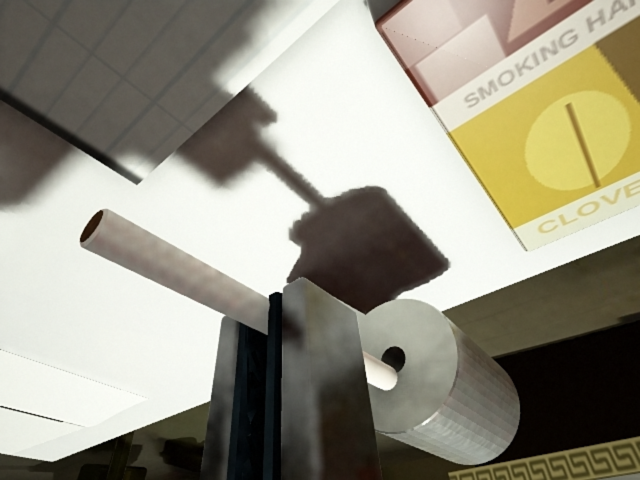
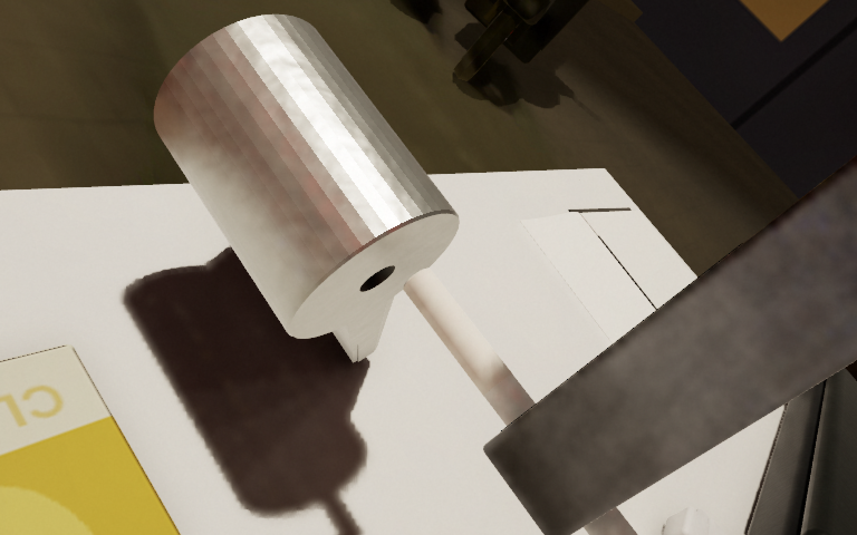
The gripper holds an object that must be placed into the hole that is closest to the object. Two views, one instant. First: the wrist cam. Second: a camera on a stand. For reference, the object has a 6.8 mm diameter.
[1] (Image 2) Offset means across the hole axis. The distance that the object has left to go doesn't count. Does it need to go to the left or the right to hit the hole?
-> left
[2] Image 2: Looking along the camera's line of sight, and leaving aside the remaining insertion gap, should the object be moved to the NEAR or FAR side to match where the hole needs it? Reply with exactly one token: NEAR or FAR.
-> FAR
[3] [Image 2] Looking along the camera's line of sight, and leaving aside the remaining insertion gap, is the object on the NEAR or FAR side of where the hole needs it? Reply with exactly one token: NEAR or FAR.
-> NEAR
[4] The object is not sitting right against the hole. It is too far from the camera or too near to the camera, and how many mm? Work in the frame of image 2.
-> Too near to the camera, by 4.3 mm.
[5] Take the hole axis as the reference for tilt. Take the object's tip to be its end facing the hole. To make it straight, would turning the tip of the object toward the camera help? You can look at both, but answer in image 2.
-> Yes
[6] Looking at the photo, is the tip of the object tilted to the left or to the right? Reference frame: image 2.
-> To the left.
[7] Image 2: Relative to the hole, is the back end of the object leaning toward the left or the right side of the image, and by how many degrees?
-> Toward the right side, 2 degrees
